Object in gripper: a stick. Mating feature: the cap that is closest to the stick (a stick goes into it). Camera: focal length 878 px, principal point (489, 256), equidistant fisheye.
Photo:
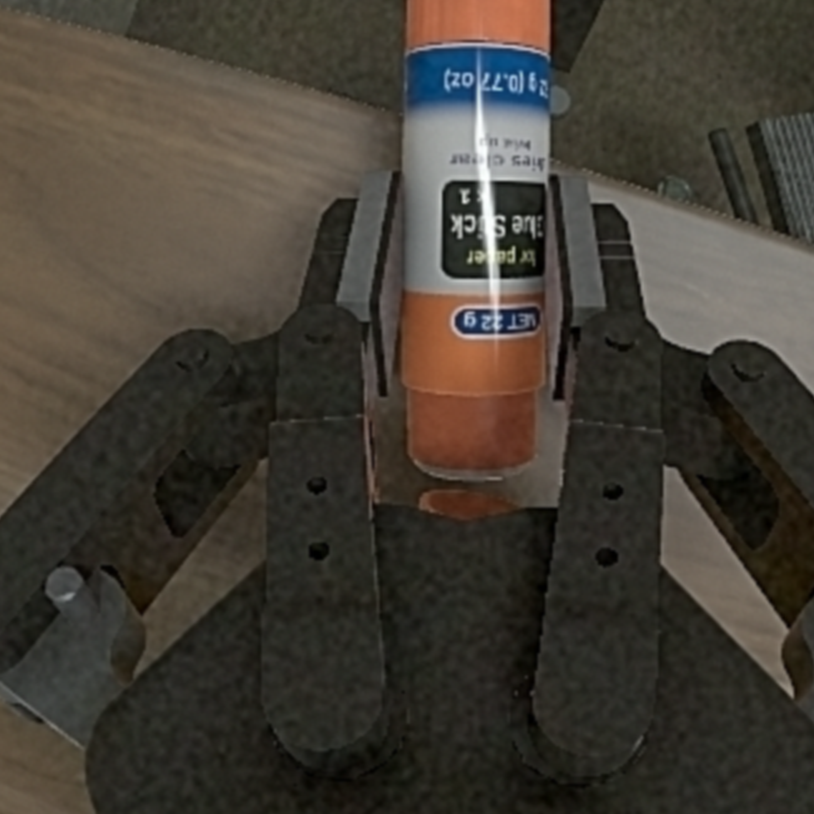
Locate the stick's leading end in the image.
(471, 464)

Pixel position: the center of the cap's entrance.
(482, 510)

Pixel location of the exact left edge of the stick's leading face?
(414, 462)

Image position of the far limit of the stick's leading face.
(475, 449)

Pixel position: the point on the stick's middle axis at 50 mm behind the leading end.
(475, 206)

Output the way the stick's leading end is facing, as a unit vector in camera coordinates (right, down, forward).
[-0.01, 1.00, 0.05]

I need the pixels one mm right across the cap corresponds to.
4.6

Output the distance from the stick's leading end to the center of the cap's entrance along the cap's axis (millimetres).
13.5 mm

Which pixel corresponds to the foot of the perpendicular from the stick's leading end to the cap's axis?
(496, 451)

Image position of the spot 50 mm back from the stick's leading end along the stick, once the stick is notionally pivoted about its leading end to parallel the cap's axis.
(527, 213)

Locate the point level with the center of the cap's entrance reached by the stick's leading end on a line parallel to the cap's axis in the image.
(457, 528)

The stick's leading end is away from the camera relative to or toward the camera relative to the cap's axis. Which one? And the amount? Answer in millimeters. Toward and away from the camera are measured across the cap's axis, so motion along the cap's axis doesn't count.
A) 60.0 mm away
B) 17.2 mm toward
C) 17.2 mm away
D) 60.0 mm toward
B

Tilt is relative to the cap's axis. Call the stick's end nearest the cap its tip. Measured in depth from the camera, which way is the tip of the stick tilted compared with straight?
Away from the camera

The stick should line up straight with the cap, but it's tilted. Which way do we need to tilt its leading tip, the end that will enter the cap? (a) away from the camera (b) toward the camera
b

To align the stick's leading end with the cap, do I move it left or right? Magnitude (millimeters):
right, 4.2 mm

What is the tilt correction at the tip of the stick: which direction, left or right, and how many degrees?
Left, 11°

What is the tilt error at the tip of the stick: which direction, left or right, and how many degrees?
Right, 11°
